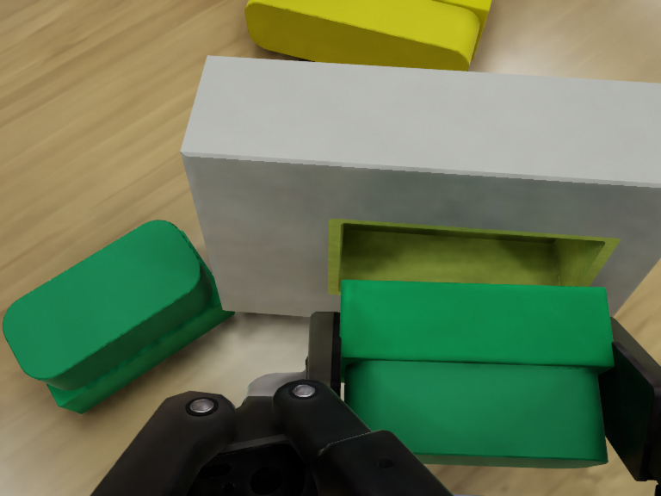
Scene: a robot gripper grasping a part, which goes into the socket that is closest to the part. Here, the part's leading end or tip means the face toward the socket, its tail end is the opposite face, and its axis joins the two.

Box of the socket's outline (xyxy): [338, 222, 606, 308]
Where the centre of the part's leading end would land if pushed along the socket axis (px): (460, 260)
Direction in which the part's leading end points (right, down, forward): [0.03, -0.92, 0.38]
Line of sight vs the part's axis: 72°
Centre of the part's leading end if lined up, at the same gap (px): (462, 311)
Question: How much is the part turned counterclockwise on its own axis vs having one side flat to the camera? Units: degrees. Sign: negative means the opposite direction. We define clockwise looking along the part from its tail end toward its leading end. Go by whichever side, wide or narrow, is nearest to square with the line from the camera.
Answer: -11
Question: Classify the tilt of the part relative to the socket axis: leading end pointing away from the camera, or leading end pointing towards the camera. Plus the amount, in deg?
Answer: Towards, 12°
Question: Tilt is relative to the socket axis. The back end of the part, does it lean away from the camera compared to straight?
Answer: Yes
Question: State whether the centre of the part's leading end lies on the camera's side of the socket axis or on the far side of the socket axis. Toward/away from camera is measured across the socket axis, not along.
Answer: Camera's side
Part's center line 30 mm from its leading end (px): (467, 421)
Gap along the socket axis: 13 mm
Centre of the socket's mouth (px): (460, 269)
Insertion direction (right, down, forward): [0.08, -0.83, 0.56]
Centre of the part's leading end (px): (461, 302)
